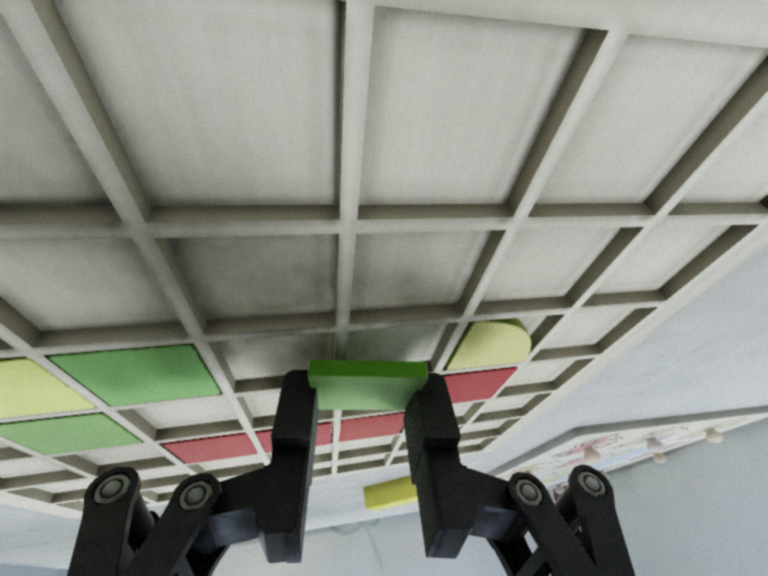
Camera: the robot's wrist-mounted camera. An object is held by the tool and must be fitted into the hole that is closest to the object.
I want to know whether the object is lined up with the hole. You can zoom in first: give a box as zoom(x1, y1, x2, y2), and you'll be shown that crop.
zoom(180, 180, 500, 500)
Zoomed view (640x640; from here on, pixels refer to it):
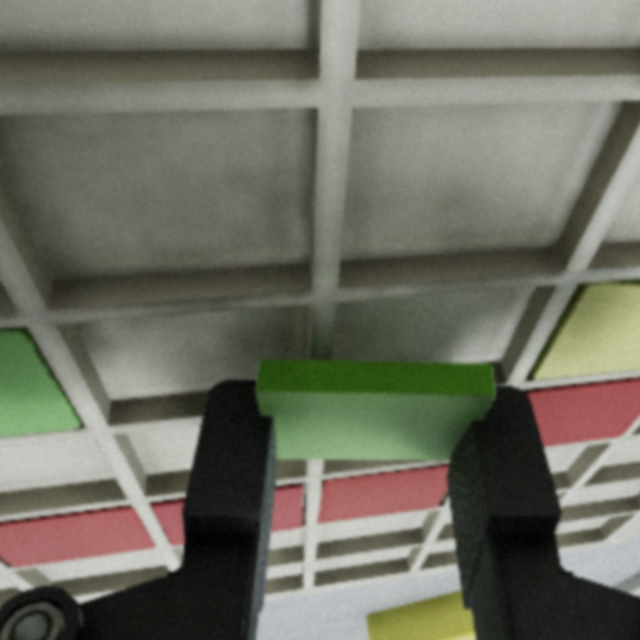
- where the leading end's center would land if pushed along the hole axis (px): (365, 357)
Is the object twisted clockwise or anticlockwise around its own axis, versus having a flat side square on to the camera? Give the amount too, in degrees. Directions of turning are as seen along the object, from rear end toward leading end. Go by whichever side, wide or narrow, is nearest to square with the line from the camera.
3 degrees clockwise
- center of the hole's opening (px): (433, 348)
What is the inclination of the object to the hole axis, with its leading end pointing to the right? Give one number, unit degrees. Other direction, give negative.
9
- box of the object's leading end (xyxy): [257, 359, 494, 434]
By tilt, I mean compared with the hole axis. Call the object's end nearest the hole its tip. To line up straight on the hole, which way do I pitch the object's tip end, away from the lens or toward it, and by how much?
Away from the lens, 3°
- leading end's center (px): (371, 401)
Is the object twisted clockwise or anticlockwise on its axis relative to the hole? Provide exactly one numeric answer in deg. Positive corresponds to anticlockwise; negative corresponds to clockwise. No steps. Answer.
2
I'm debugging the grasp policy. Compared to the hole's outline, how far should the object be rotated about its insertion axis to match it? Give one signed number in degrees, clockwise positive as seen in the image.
2°
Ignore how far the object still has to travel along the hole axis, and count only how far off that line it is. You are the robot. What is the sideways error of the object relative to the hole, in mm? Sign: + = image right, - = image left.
-8.9 mm
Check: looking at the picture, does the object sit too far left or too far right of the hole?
Too far left
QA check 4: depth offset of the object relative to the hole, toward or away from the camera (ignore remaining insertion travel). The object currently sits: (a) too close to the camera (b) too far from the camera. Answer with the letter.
a
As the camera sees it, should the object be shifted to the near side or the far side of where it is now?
the far side
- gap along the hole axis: 6.1 mm
